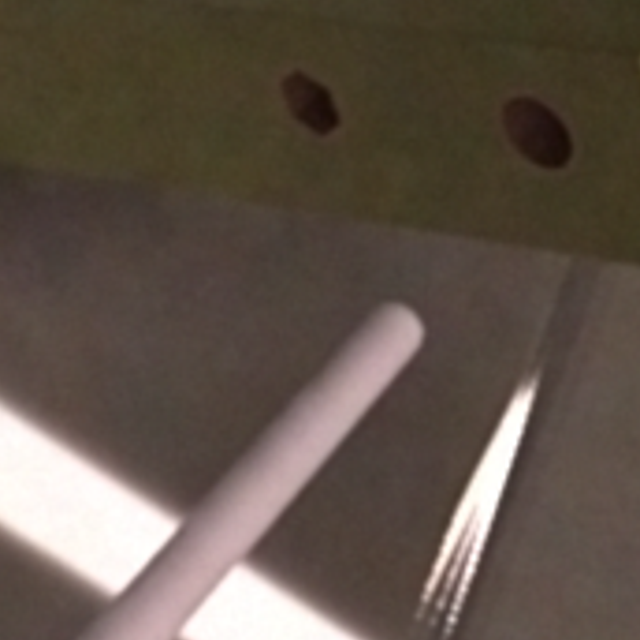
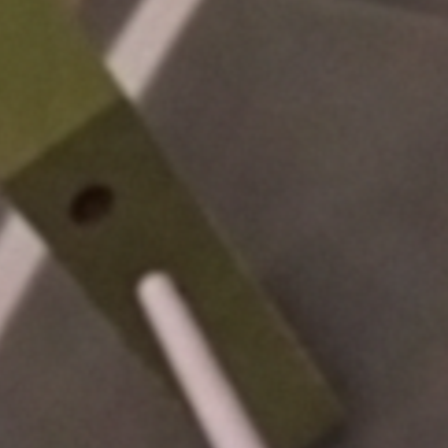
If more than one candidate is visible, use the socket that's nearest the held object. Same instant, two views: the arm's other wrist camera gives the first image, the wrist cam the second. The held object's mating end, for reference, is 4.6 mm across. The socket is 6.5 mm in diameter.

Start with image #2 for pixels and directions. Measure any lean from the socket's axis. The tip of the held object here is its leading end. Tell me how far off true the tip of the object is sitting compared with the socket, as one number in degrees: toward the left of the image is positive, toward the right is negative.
-3°
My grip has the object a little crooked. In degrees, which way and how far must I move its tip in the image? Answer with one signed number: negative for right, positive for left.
3°
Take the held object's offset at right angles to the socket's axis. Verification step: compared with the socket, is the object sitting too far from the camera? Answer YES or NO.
NO
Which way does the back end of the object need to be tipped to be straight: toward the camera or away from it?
The back end needs to be tipped away from the camera.
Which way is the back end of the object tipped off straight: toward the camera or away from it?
The back end is tipped toward the camera.
